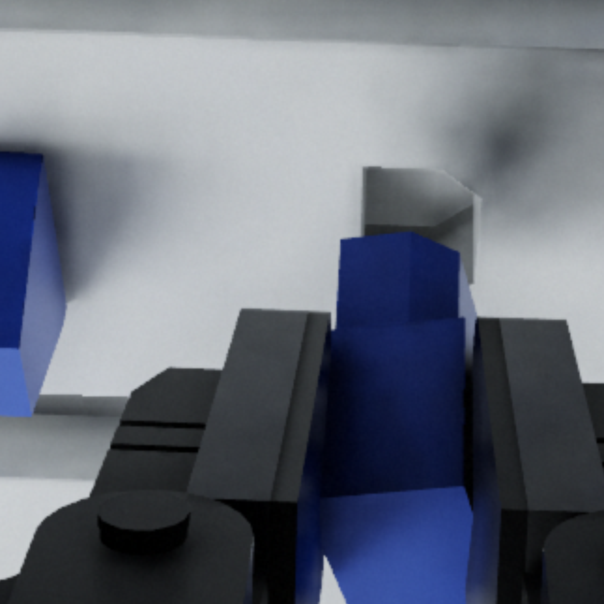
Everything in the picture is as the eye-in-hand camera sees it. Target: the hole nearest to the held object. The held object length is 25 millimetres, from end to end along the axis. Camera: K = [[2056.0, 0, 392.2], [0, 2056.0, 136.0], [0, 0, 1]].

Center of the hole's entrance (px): (419, 240)
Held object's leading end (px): (416, 298)
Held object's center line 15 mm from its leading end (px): (412, 450)
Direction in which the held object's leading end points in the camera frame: [0.03, -0.74, 0.67]
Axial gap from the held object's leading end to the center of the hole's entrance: 10 mm
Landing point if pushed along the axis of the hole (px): (419, 211)
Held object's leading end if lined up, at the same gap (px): (417, 328)
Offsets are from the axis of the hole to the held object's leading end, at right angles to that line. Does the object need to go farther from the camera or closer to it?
Farther from the camera, by 4 mm.
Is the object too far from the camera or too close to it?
Too close to the camera, by 4 mm.
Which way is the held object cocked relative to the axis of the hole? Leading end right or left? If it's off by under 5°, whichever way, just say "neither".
neither
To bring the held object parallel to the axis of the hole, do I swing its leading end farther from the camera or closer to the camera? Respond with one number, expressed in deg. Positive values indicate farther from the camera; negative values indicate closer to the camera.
+1
